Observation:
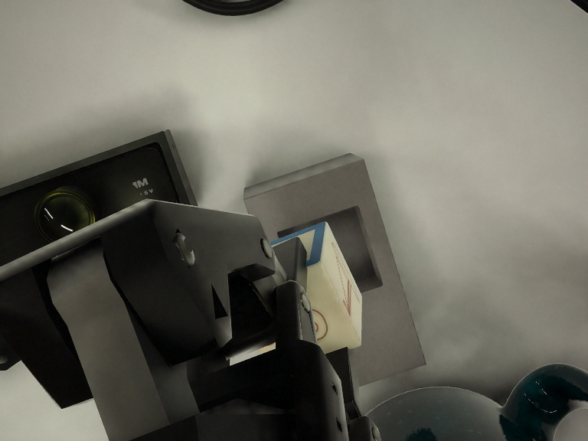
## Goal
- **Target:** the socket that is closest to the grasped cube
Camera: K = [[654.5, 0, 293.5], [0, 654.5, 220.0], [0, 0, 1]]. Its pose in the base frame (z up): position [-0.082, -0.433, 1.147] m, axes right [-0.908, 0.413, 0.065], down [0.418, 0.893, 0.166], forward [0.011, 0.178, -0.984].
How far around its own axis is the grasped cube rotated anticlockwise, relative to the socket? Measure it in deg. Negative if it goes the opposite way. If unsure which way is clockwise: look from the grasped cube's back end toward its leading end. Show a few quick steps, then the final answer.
Across its leading end, its midline runs from [264, 288] to [345, 258]
Matched to the socket, that would run from [262, 284] to [346, 263]
So it's rolled about 6° anticlockwise
=> 6

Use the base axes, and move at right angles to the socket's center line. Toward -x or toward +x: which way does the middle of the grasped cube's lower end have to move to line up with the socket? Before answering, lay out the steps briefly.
Move to the right ≈ 12.0 mm, along [-0.91, 0.41, 0.00]
Move toward the bottom of the picture ≈ 1.5 mm, along [0.41, 0.91, 0.00]
x: 12.0 × -0.91 + 1.5 × 0.41 = -10.3 mm
=> -x

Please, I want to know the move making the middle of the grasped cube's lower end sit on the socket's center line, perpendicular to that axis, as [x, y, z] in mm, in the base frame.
[-10.3, 6.3, 0.0]

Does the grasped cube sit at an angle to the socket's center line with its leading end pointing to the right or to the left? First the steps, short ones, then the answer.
Leading end at [303, 273]
10 mm back along its center line: [301, 288]
If it were straight, that would be at [306, 281]
The difference has a component of 5.2 px to the left
At about 3.18 px/mm, that's 5.2 / 3.18 = 1.6 mm
Its back end leans asin(1.6 / 10) = 9° that way, so its leading end points to the right
=> Right

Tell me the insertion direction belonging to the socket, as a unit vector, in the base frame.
[0.00, 0.00, -1.00]

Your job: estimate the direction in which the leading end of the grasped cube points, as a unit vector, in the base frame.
[-0.24, -0.14, -0.96]

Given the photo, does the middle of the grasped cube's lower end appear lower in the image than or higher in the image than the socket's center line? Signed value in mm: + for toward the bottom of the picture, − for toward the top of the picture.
-1.5

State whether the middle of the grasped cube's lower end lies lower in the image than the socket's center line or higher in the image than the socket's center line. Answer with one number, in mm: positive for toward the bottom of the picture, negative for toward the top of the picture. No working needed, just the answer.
-1.5

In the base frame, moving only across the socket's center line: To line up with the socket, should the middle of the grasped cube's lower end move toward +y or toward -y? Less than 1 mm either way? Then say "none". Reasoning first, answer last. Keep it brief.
Move to the right ≈ 12.0 mm, along [-0.91, 0.41, 0.00]
Move toward the bottom of the picture ≈ 1.5 mm, along [0.41, 0.91, 0.00]
y: 12.0 × 0.41 + 1.5 × 0.91 = 6.3 mm
=> +y

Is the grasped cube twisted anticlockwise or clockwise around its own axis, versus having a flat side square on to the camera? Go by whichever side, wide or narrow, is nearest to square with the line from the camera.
Anticlockwise

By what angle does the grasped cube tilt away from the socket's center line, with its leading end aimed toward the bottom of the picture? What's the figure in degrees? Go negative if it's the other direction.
-13

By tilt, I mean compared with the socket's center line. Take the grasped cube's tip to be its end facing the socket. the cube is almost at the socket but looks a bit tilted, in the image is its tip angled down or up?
its tip is angled up.

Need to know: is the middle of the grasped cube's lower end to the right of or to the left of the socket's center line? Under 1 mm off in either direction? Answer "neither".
Left

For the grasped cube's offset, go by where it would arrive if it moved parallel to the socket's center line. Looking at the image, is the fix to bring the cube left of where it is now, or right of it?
The fix is to bring it right.

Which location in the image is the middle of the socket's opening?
[330, 259]

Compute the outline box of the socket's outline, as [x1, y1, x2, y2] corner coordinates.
[275, 204, 383, 312]

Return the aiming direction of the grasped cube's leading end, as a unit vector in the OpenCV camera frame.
[0.10, -0.39, 0.92]

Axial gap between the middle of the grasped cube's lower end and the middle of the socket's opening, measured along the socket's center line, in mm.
Unclear from nearly end-on: roughly 6 to 31 mm. A look from the side would settle it.

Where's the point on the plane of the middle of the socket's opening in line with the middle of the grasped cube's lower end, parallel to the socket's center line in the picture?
[298, 255]
